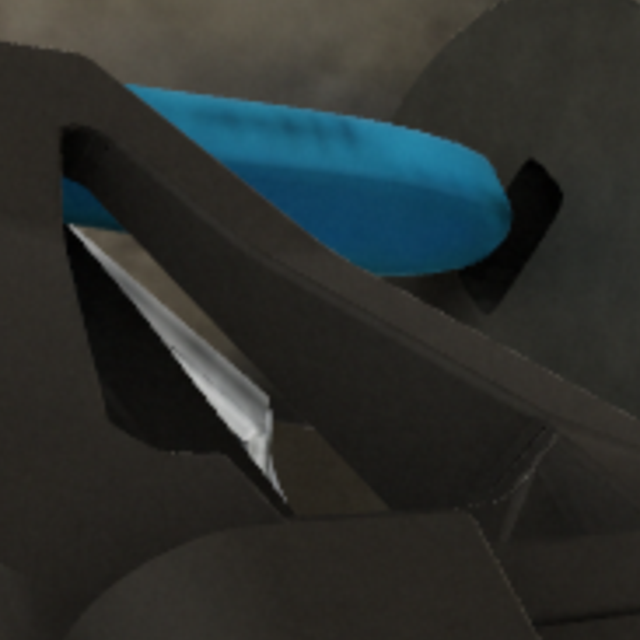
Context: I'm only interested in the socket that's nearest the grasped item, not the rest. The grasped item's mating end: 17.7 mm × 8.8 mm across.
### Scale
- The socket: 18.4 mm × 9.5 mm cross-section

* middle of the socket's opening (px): (509, 236)
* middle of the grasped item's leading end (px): (492, 218)
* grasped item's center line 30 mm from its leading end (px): (289, 188)
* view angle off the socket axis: 49°
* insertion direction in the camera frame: [0.77, 0.31, 0.56]
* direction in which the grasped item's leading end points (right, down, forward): [0.78, 0.21, 0.60]
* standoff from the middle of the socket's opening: 1.8 mm
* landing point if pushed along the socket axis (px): (503, 221)
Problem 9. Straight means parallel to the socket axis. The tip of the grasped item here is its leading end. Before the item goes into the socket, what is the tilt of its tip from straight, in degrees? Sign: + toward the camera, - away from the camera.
-2°
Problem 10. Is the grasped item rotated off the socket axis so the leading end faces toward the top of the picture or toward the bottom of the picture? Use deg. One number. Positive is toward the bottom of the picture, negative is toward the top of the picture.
-6
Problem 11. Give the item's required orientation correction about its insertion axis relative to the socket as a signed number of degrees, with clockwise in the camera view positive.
-16°
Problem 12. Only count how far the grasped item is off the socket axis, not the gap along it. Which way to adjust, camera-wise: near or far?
Near.
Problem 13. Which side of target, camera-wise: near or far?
Far.
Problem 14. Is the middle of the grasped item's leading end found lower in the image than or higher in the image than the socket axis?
higher
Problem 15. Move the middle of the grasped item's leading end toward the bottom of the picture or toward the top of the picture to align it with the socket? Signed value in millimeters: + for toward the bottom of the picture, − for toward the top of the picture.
1.4
